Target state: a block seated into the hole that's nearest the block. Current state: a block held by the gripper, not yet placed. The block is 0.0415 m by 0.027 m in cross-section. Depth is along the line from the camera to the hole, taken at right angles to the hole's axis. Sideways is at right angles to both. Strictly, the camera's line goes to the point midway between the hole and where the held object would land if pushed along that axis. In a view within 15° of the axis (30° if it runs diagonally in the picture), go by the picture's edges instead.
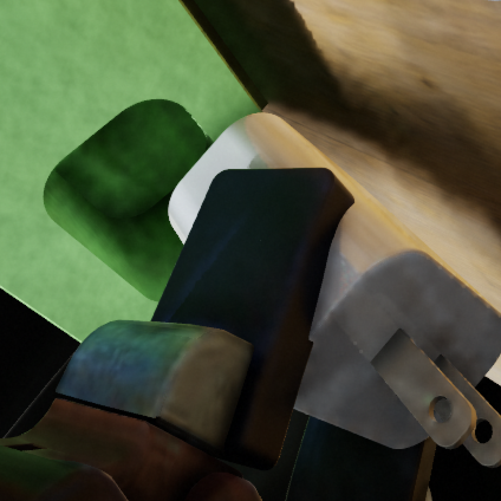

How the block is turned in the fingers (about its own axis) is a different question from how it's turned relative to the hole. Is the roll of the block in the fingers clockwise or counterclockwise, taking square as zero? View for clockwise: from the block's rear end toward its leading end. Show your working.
Across its leading end, its midline runs from (226, 261) to (321, 151)
Square in the fingers, that would run from (221, 257) to (326, 156)
So it's rolled about 8° counterclockwise
Answer: counterclockwise
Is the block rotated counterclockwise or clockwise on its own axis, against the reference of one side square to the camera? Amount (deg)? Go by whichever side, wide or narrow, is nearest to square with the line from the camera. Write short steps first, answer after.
Across its leading end, its midline runs from (226, 261) to (321, 151)
Square to the camera, that would run from (219, 255) to (327, 158)
So it's rolled about 10° counterclockwise
Answer: counterclockwise, 10 degrees
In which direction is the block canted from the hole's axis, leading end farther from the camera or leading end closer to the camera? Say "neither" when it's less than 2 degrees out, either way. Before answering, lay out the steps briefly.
Leading end at (274, 206)
50 mm back along its center line: (447, 402)
If it were straight, that would be at (447, 405)
The difference has a component of 2.5 px closer to the camera
At about 3.58 px/mm, that's 2.5 / 3.58 = 0.7 mm
Its rear end leans asin(0.7 / 50) = 1° that way, so its leading end points farther from the camera
Answer: neither
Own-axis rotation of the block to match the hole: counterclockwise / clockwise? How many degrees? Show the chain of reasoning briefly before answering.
Across its leading end, its midline runs from (226, 261) to (321, 151)
Matched to the hole, that would run from (218, 254) to (328, 159)
So it's rolled about 11° counterclockwise
Answer: clockwise, 11 degrees
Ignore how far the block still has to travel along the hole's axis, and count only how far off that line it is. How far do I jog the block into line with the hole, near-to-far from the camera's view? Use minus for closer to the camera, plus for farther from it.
-13.1 mm
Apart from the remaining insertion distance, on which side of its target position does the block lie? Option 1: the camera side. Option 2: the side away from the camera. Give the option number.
2
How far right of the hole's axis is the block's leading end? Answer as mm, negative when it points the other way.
15.6
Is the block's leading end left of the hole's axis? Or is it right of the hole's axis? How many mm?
right, 15.6 mm
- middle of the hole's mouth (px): (165, 208)
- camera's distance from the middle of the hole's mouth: 13.1 cm
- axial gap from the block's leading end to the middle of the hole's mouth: 3.3 mm
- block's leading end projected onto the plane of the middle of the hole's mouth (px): (266, 197)
